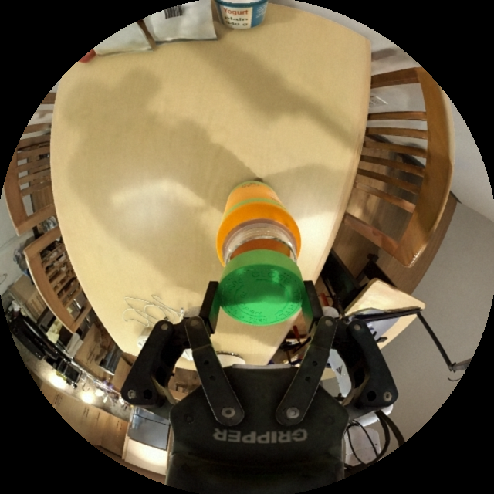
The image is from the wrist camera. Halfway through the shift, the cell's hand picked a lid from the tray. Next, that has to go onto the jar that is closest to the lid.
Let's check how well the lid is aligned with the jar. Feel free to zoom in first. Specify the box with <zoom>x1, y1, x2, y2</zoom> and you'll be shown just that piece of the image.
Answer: <zoom>200, 210, 320, 330</zoom>
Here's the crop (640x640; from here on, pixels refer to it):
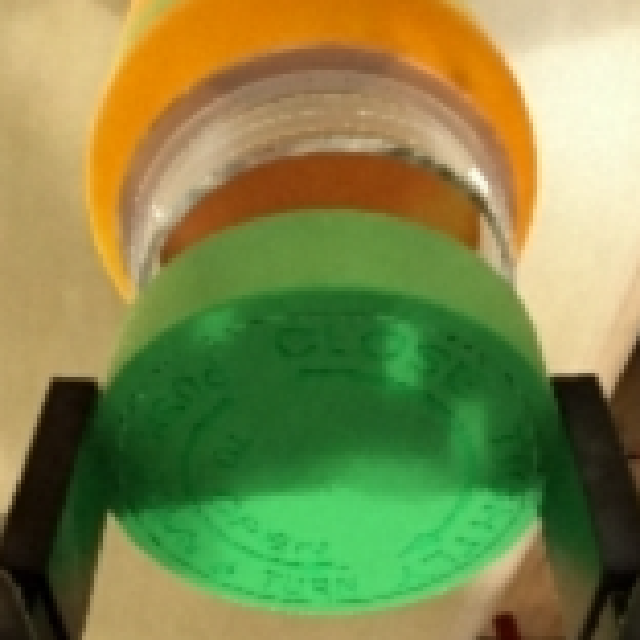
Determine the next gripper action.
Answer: Tilt the lid's tail end 4 degrees right, pivoting on its leading end. Move the lid 2.1 mm right and 11.7 mm closer to the camera. Then slide it straight on.
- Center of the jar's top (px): (328, 311)
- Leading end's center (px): (326, 397)
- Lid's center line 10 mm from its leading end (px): (326, 440)
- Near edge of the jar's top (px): (305, 137)
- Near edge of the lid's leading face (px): (301, 211)
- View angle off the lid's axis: 42 degrees
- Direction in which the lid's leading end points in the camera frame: [0.06, -0.49, 0.87]
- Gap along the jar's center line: 7.2 mm
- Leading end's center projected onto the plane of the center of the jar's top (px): (323, 368)
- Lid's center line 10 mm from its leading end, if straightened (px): (331, 441)
